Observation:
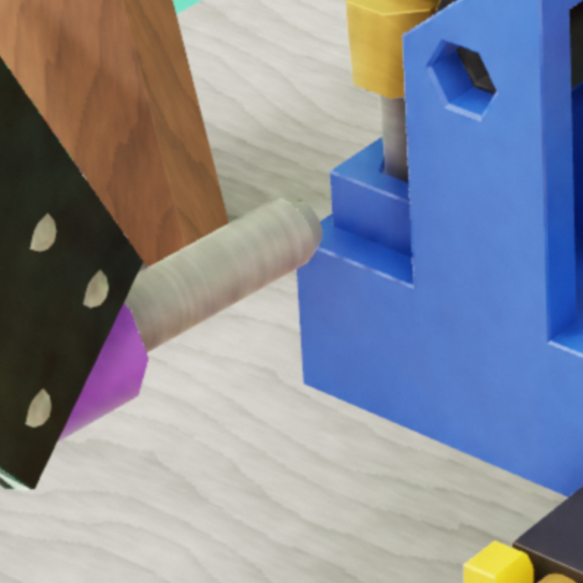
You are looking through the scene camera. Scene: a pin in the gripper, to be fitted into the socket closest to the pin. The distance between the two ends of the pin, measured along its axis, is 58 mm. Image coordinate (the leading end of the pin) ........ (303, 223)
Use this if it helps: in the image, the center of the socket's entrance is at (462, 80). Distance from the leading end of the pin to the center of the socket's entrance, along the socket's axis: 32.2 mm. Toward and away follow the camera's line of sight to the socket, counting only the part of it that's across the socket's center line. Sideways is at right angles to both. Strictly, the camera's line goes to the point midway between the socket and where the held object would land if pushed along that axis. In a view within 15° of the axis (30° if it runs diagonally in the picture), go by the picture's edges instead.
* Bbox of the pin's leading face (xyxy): [280, 194, 326, 253]
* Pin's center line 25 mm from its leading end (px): (137, 315)
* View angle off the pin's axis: 54°
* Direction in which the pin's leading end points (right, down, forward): [0.65, -0.35, 0.67]
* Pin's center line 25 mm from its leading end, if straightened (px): (151, 327)
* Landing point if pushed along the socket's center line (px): (483, 101)

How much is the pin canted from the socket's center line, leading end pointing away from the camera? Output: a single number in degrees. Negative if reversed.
-2

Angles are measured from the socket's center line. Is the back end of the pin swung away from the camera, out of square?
Yes

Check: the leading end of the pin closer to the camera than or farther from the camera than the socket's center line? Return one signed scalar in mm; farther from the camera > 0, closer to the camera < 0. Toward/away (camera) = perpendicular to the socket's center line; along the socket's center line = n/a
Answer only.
-1.0

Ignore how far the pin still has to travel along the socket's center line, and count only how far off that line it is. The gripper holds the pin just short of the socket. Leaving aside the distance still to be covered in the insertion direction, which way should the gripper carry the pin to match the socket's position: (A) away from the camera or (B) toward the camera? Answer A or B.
A

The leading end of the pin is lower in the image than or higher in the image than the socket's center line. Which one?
Lower

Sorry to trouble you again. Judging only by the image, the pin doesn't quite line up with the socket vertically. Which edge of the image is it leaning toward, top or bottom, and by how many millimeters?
Bottom, 3.4 mm

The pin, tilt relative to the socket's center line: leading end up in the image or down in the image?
Down
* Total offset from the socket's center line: 3.6 mm
